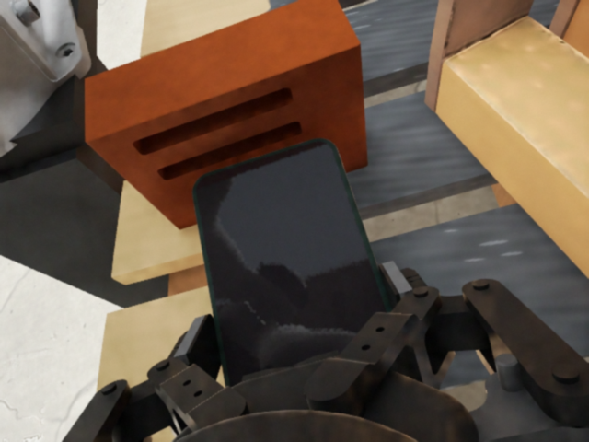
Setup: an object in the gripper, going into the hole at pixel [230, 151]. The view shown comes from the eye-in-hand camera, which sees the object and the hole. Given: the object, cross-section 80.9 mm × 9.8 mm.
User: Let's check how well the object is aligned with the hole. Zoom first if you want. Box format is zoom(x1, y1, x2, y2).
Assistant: zoom(30, 82, 390, 442)
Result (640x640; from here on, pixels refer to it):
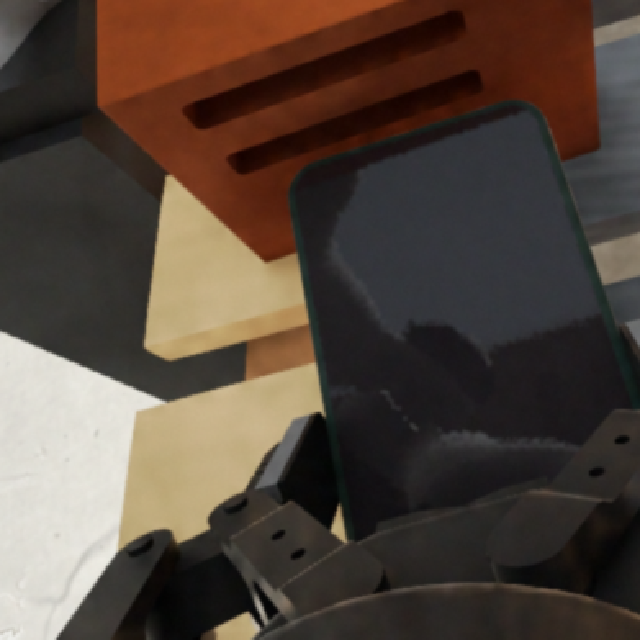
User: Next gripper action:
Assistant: Tilt the object's back end 7° to the near side, pivoting on its leading end. Shift the object 15.6 mm left and 1.4 mm to the near side. Then push it straight in.
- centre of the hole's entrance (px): [355, 123]
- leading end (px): [411, 136]
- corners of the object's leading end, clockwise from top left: [298, 163], [518, 93], [521, 109], [310, 176]
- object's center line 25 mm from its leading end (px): [429, 207]
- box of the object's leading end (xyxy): [298, 93, 521, 176]
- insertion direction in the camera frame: [-0.26, -0.84, 0.48]
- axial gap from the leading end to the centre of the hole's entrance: 8.9 mm
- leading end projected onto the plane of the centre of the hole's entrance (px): [404, 114]
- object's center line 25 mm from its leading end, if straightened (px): [429, 202]
